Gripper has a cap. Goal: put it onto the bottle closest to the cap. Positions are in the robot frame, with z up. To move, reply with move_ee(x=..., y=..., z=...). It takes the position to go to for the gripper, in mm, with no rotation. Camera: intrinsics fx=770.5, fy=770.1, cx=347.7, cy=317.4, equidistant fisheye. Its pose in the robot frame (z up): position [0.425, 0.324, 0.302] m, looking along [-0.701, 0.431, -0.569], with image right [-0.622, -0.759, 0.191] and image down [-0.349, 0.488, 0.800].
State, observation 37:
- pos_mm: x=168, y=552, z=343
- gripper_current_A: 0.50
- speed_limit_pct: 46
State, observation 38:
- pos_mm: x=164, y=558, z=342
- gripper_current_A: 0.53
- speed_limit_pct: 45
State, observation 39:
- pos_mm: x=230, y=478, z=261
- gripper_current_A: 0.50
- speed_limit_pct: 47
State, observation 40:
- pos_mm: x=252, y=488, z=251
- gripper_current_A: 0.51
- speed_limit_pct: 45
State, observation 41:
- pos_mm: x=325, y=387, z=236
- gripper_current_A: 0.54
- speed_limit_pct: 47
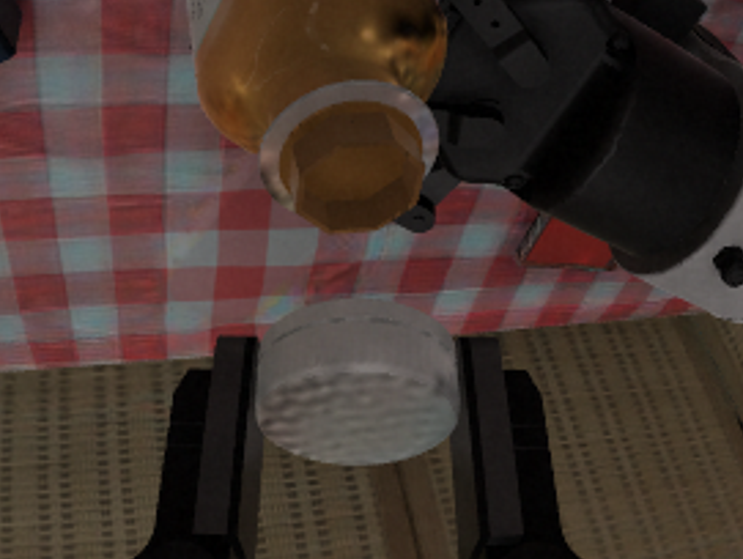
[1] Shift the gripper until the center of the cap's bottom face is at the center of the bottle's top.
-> move_ee(x=316, y=382, z=191)

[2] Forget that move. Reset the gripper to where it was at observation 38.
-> move_ee(x=164, y=558, z=342)
